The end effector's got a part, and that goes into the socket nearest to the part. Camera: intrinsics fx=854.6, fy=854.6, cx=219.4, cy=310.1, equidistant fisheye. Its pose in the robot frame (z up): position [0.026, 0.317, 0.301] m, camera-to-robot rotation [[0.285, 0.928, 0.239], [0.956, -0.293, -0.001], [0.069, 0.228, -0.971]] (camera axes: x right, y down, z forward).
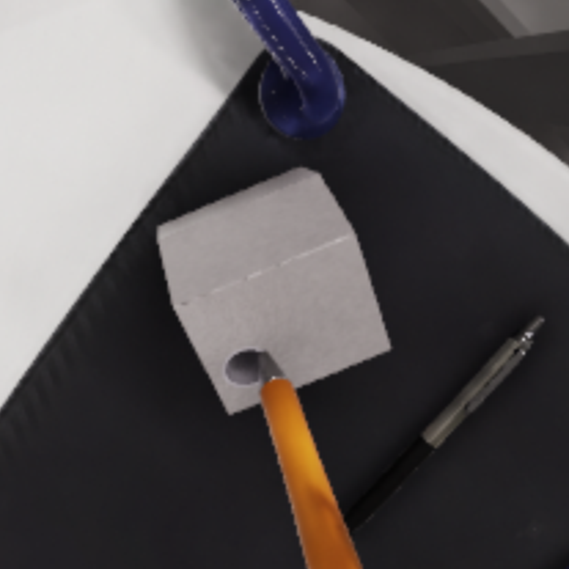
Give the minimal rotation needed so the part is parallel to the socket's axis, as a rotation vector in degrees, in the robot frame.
[-1, 1, 0]
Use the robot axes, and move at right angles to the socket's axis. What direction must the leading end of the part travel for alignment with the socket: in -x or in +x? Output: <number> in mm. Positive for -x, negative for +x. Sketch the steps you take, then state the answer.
Move right ≈ -6.0 mm, along [-0.03, 1.00, 0.01]
Move away from the camera ≈ 4.2 mm, along [0.92, 0.03, -0.40]
x: -6.0 × -0.03 + 4.2 × 0.92 = 4.0 mm
So: -4.0
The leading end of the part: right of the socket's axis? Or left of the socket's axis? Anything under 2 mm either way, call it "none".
right
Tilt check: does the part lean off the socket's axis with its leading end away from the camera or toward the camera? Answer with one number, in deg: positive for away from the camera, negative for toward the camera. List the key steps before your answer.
Leading end at [263, 352]
50 mm back along its center line: [302, 472]
If it were straight, that would be at [306, 474]
The difference has a component of 2.7 px toward the camera
At about 2.57 px/mm, that's 2.7 / 2.57 = 1.1 mm
Its tail end leans asin(1.1 / 50) = 1° that way, so its leading end points away from the camera
So: 1
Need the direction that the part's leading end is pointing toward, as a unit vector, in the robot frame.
[-0.38, 0.01, -0.93]
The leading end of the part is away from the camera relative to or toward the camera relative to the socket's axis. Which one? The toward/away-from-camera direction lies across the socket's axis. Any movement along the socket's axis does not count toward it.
toward
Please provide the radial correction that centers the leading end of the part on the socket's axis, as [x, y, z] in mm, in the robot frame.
[4.1, -5.9, -1.8]
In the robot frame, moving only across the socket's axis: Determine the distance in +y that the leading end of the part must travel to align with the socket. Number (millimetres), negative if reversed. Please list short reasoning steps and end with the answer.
Move right ≈ -6.0 mm, along [-0.03, 1.00, 0.01]
Move away from the camera ≈ 4.2 mm, along [0.92, 0.03, -0.40]
y: -6.0 × 1.0 + 4.2 × 0.03 = -5.9 mm
So: -5.9
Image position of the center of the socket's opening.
[247, 367]
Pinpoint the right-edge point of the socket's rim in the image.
[268, 360]
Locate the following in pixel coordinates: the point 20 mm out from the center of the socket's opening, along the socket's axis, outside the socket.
[261, 412]
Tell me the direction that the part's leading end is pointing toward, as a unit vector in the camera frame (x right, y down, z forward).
[-0.16, -0.57, 0.81]
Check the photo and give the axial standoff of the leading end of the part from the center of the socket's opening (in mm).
0.9 mm
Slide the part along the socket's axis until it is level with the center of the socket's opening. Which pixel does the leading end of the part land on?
[263, 351]
